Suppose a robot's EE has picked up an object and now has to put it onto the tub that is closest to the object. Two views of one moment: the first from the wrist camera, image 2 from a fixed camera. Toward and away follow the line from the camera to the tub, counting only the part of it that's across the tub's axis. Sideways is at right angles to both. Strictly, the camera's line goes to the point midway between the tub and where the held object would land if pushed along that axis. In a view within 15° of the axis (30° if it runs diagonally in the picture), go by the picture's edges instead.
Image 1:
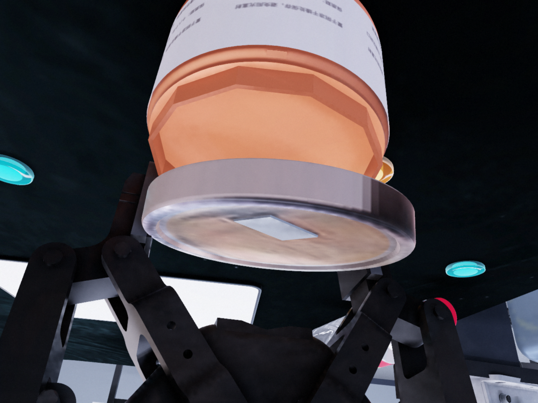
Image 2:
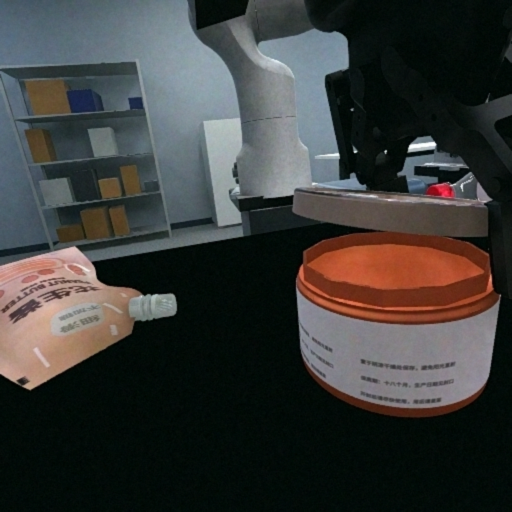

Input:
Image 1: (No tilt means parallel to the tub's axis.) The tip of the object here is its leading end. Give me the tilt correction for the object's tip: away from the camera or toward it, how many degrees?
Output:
Away from the camera, 10.3°

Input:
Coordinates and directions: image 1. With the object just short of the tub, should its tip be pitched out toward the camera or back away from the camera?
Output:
Back away from the camera

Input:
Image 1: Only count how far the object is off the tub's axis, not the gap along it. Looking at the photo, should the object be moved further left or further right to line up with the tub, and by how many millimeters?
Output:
Further left, 6 mm

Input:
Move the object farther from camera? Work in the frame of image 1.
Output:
No

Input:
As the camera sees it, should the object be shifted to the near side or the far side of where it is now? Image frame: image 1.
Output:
the near side
